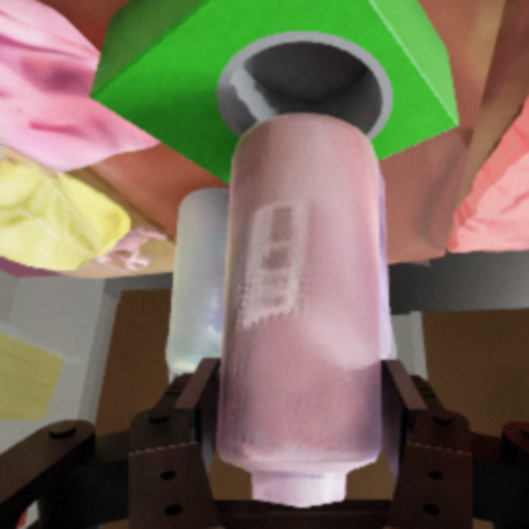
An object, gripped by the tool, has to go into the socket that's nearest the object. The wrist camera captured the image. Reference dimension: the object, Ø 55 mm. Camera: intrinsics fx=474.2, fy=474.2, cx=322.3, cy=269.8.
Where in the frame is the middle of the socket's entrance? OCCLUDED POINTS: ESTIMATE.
(305, 107)
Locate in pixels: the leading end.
(305, 158)
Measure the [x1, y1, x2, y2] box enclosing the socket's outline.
[227, 41, 382, 156]
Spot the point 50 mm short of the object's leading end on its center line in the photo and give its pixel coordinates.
(303, 278)
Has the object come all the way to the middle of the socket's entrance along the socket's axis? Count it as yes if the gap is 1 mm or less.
no
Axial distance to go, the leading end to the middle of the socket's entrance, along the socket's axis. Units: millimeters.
13.0 mm
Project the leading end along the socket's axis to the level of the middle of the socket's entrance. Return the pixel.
(305, 131)
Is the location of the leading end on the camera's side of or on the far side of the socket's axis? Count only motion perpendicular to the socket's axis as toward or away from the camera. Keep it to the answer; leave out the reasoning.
far side
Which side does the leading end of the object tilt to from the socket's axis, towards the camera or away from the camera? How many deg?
towards, 1 deg
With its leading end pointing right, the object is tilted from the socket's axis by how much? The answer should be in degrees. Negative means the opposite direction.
0
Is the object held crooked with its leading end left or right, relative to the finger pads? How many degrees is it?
0 deg
